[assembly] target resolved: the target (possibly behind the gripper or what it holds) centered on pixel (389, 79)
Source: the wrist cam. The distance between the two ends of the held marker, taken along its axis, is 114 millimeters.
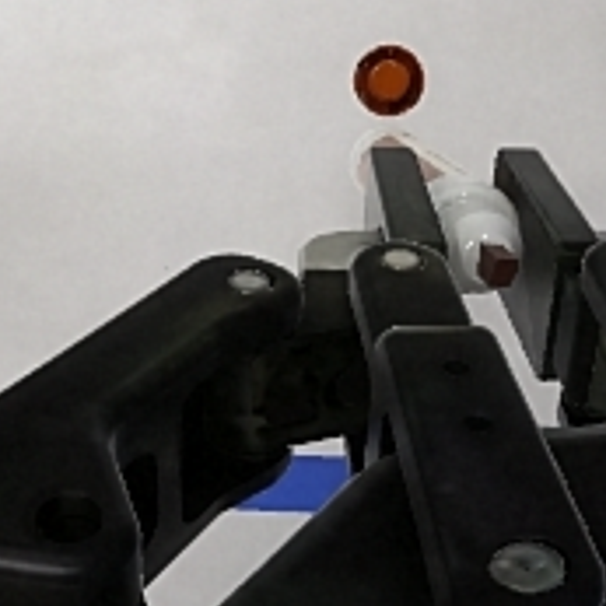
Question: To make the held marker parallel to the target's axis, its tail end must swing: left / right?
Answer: Left
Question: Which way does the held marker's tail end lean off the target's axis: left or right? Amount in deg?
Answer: Right, 6°
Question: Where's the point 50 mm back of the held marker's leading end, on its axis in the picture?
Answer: (422, 197)
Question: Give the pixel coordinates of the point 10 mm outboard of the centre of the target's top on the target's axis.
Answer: (391, 78)
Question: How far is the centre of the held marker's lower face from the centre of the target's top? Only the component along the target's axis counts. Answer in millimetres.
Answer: Unclear when looking along the axis: about 4 to 31 mm. A look from the side would help.
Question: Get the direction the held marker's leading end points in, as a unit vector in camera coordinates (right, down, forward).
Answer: [-0.04, 0.00, 1.00]
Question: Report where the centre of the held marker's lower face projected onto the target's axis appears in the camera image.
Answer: (392, 78)
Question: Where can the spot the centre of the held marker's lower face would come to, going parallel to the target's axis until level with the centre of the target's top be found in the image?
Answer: (384, 159)
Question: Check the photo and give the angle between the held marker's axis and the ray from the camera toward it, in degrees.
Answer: 11°
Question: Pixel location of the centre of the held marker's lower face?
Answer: (386, 162)
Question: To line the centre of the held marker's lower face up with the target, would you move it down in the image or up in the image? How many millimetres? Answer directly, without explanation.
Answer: Up, 20 mm
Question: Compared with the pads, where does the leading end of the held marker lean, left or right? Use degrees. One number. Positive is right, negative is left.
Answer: 0
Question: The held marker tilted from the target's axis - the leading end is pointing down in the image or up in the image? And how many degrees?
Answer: Up, 5°
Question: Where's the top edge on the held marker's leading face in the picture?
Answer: (386, 125)
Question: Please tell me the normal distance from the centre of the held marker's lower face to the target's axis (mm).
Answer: 20 mm
